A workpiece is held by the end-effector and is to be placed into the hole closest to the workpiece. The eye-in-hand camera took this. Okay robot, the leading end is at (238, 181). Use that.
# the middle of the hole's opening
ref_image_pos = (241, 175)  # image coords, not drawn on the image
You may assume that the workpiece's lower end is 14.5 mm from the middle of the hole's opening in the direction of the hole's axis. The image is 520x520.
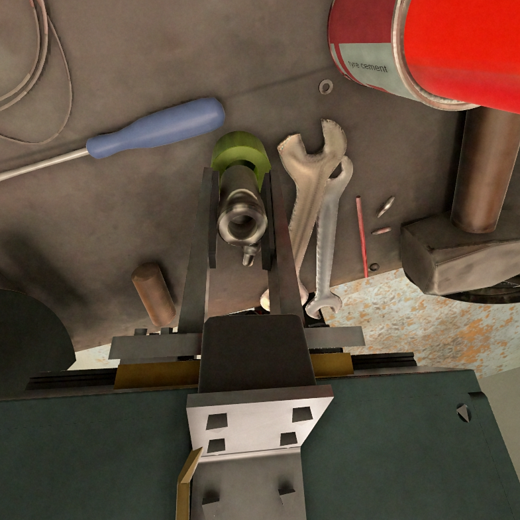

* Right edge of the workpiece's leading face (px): (256, 179)
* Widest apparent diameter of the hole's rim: 35 px
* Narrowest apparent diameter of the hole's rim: 31 px
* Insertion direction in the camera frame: [-0.11, -0.49, 0.87]
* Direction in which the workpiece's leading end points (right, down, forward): [-0.11, -0.48, 0.87]
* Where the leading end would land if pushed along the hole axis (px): (237, 171)
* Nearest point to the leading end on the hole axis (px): (242, 186)
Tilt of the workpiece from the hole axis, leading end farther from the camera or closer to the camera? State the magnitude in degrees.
1° farther
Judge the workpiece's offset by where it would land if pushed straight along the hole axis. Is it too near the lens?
Yes
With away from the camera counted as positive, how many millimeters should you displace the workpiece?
3 mm
